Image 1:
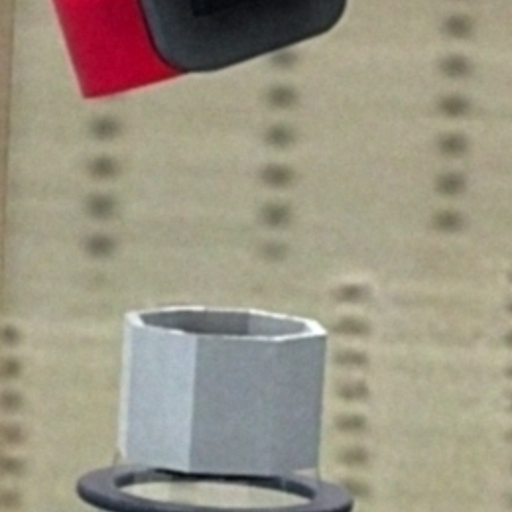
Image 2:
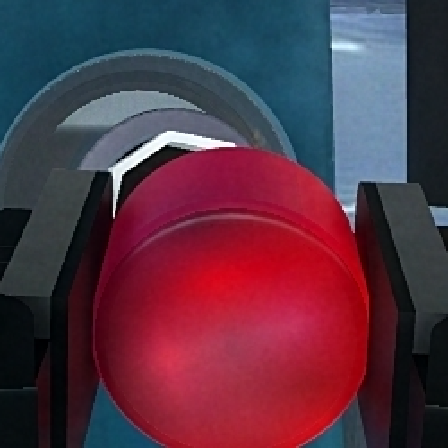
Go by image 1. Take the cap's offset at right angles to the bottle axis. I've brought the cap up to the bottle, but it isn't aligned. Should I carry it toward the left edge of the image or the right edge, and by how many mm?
The right edge, 4.2 mm
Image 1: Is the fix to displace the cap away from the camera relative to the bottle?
Yes
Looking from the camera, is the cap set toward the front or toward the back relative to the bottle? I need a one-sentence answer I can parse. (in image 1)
It is set toward the front.
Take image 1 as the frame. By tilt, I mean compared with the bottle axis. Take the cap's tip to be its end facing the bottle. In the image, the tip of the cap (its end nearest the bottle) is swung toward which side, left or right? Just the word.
right
